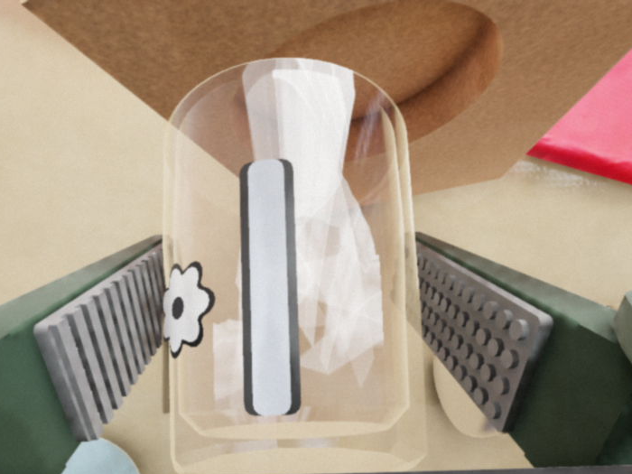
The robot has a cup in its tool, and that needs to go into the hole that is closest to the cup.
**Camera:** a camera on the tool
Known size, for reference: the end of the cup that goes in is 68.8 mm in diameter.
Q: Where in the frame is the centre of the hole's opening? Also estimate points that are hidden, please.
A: [356, 111]

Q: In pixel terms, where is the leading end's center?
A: [286, 166]

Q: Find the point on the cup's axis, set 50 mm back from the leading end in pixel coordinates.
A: [291, 330]

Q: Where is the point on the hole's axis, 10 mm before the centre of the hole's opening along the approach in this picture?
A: [359, 146]

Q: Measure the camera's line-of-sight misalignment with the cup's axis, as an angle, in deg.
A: 54°

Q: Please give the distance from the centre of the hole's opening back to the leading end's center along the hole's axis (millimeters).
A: 13.2 mm

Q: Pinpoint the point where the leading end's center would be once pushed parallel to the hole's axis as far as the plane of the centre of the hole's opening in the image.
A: [280, 120]

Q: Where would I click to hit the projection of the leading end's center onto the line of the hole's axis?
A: [361, 157]

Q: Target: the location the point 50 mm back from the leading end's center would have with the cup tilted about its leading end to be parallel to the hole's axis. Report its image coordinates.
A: [307, 331]

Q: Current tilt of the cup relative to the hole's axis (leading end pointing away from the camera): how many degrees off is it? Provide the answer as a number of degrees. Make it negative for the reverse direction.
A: +16

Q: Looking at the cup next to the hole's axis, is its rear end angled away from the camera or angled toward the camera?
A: Toward

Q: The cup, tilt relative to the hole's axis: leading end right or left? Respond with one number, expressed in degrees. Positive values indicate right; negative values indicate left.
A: +3

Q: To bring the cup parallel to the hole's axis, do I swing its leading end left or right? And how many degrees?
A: Left, 3°

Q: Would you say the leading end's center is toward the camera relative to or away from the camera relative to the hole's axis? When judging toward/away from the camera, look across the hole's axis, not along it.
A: Toward

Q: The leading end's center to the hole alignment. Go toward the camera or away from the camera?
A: Away

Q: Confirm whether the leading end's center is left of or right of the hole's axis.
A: Left

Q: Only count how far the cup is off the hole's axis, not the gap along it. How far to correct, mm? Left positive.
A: -22.3 mm
